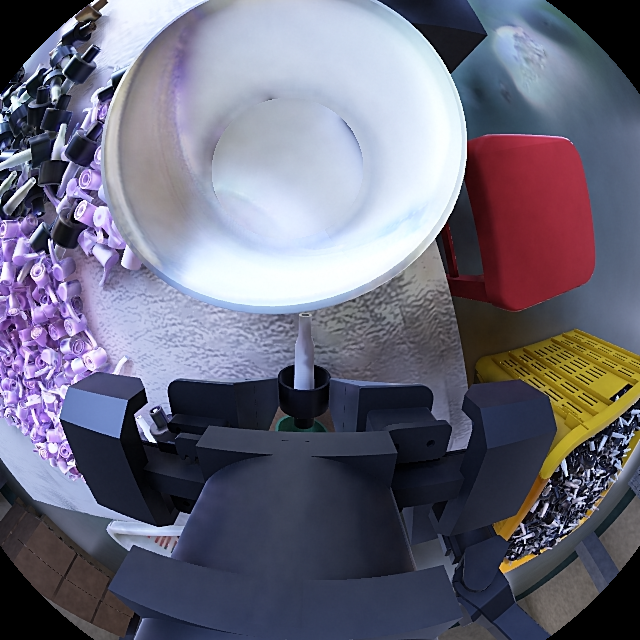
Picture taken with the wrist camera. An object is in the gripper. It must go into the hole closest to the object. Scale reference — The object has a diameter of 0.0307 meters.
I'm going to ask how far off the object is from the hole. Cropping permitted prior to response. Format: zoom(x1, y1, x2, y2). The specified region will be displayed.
zoom(210, 260, 460, 510)
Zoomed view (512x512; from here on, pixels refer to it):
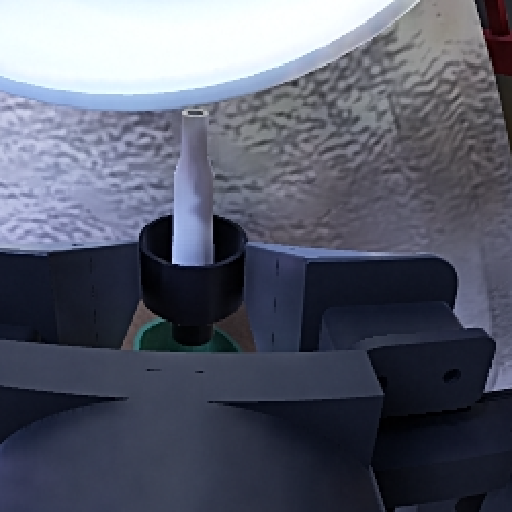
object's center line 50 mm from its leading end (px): [193, 191]
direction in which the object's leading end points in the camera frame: [-0.04, 0.94, 0.33]
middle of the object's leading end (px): [192, 332]
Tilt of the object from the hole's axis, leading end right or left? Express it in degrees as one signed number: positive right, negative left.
12
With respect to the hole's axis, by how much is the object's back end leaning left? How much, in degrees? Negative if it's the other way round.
12
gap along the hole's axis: 7 mm
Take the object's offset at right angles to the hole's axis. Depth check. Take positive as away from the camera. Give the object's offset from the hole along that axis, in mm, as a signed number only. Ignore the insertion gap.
+2
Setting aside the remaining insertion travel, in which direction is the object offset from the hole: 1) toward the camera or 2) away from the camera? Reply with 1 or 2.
2
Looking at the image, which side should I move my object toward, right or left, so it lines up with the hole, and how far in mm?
Right, 1 mm
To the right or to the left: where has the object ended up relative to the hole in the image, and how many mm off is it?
To the left, 1 mm
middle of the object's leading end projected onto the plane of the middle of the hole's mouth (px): [187, 347]
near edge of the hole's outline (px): [180, 385]
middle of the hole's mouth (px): [190, 351]
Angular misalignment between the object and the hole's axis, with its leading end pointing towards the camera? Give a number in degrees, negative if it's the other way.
-3
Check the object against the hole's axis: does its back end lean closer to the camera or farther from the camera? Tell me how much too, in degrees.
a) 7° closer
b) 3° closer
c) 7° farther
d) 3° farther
b
